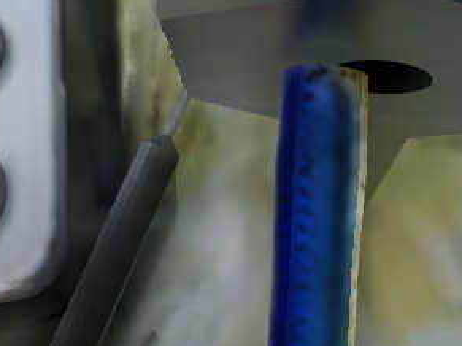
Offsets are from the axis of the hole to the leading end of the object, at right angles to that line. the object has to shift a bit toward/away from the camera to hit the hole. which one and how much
away, 4 mm

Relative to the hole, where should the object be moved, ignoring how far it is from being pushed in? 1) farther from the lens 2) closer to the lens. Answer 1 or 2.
1

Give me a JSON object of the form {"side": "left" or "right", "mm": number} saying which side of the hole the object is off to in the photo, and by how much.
{"side": "left", "mm": 5}

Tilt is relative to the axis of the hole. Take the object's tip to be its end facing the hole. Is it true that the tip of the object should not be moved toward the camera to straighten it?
Yes

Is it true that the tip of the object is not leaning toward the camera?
No

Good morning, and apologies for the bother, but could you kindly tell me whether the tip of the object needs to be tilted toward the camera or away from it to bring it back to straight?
Away
